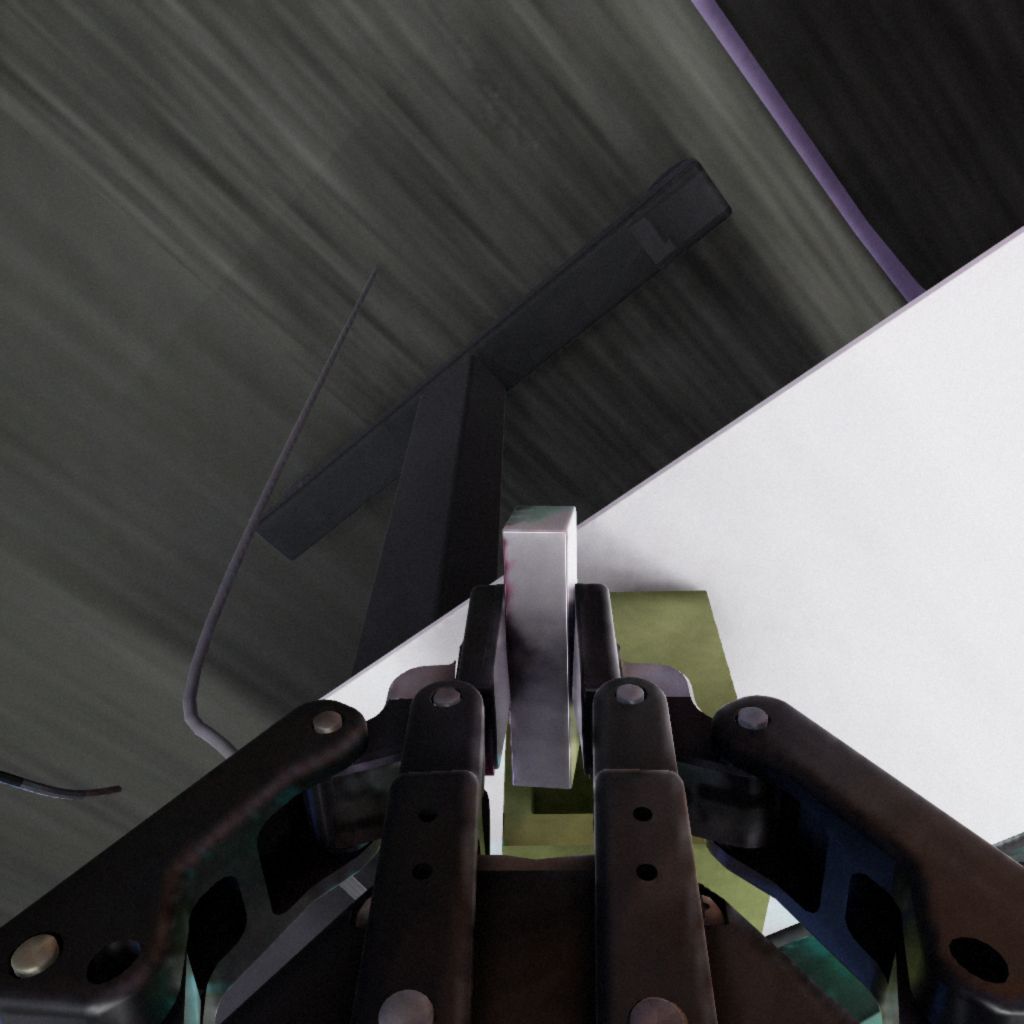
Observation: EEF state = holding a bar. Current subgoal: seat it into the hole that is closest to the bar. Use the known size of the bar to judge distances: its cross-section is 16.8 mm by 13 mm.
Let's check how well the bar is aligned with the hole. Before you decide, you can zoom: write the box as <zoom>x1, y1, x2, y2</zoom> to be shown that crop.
<zoom>340, 430, 810, 900</zoom>
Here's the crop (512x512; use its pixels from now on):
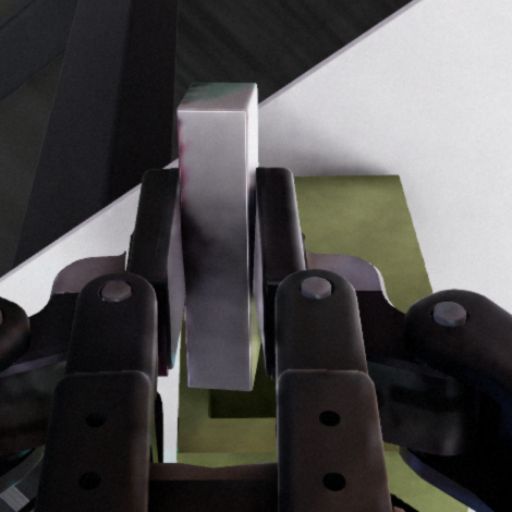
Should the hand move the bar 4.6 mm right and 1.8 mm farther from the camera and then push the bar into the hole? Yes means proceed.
No. Swing the bar's rear end 15° closer to the camera, pivoting on its leading end. Roll it 9° counterclockwise, as seen from its rear end. Then make that move, and push it straight in.
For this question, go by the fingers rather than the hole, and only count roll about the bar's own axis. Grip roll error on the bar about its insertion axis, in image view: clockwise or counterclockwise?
clockwise
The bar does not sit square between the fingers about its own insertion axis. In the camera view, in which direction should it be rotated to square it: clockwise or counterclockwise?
Counterclockwise
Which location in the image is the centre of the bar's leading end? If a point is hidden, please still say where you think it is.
(225, 366)
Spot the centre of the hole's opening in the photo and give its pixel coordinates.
(248, 376)
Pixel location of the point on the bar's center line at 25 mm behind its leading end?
(222, 256)
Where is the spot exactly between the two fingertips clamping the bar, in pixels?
(218, 212)
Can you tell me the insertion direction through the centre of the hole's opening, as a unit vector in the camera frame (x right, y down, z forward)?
[0.04, 0.84, 0.54]
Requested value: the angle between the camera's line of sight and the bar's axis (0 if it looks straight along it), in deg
56
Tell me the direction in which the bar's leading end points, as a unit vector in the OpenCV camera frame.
[0.04, 0.95, 0.30]
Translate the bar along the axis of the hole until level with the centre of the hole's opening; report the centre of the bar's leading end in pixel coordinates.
(225, 383)
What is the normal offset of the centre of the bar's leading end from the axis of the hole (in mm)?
5.0
